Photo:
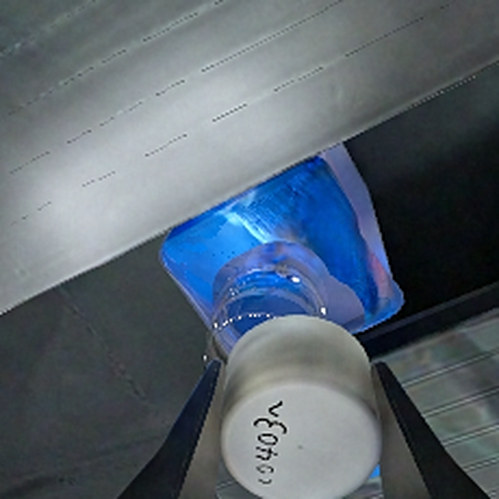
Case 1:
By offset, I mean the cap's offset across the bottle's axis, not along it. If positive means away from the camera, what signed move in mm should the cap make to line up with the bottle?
+1.5 mm
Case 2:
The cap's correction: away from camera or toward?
Away from the camera.
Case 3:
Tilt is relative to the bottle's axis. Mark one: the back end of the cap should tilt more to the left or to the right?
left
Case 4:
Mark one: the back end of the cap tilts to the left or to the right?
right
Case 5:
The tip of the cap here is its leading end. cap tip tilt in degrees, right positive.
-3.2
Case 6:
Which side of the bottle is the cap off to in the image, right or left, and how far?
Right, 11.7 mm
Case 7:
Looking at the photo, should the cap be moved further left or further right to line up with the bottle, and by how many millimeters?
Further left, 11.7 mm
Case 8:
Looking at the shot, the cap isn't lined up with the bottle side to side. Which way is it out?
Right
